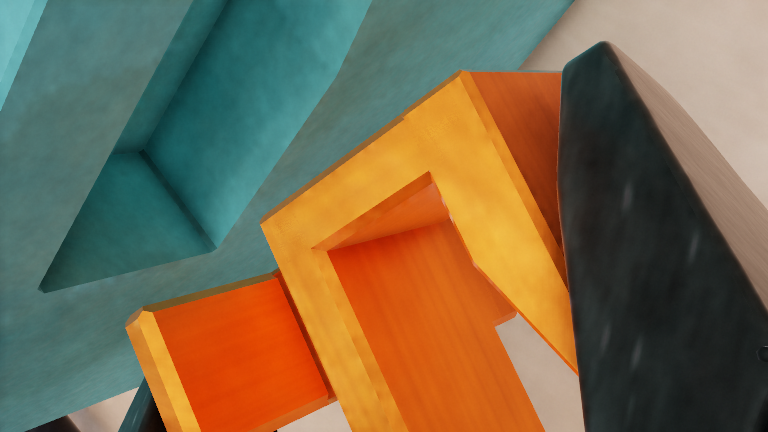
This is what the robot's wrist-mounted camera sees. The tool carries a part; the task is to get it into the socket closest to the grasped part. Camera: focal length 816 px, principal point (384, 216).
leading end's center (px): (341, 202)
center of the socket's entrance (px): (231, 115)
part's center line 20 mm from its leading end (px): (425, 382)
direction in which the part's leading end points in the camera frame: [-0.42, -0.89, 0.17]
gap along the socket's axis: 17 mm
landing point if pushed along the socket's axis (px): (249, 90)
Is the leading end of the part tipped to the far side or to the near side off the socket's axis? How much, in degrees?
near side, 7.8 degrees
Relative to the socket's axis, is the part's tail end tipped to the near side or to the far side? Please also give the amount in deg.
far side, 7.8 degrees
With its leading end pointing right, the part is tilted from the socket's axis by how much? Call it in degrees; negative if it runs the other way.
14.0
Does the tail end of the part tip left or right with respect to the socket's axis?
left
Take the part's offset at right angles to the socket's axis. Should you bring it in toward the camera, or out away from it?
Out away from it
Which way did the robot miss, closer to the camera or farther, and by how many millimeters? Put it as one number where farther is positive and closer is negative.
-2 mm
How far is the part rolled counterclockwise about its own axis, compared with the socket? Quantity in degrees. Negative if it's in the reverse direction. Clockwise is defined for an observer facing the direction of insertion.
1.7
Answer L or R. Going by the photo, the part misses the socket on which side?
R
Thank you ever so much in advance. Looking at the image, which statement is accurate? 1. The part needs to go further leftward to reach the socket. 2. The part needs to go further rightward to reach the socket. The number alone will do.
1
